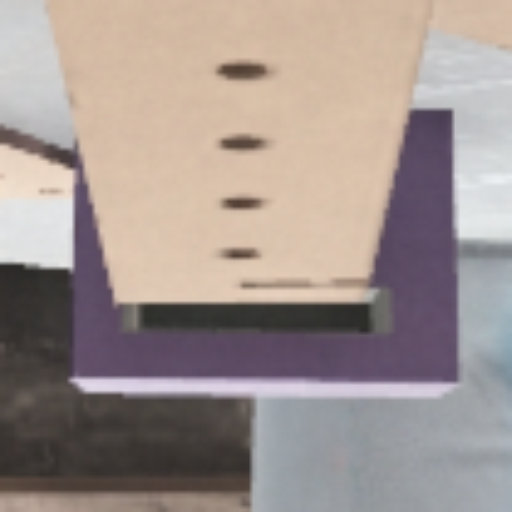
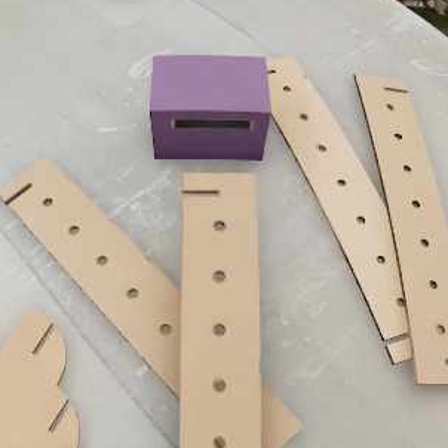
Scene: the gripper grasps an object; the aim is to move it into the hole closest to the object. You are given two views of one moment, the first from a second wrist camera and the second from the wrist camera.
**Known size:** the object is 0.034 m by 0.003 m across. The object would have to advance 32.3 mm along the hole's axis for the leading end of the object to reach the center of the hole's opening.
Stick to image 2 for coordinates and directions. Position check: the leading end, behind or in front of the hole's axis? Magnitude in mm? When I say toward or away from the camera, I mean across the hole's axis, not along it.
0 mm
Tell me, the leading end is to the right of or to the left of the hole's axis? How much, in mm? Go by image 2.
right, 2 mm
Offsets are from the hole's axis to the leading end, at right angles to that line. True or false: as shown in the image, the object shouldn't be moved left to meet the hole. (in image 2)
False
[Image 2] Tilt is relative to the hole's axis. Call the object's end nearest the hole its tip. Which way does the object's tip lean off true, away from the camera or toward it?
Toward
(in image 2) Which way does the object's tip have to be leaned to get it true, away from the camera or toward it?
Away
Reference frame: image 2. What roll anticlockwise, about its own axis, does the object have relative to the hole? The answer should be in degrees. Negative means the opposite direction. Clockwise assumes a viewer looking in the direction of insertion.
1
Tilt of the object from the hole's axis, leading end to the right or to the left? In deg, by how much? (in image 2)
0°
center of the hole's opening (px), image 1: (256, 308)
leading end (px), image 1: (240, 291)
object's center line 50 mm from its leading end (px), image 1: (240, 193)
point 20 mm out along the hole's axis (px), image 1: (257, 296)
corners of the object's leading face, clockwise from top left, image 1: (115, 281), (364, 278), (365, 301), (115, 303)
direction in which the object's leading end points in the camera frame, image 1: [0.03, 0.44, 0.90]
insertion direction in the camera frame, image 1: [0.03, 0.32, 0.95]
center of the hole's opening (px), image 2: (212, 124)
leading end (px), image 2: (218, 174)
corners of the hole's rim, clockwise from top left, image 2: (174, 119), (250, 121), (249, 129), (174, 128)
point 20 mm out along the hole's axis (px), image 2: (213, 154)
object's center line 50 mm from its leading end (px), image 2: (219, 274)
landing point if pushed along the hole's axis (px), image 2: (217, 123)
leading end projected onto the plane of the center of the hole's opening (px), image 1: (239, 311)
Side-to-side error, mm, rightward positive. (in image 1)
-2 mm
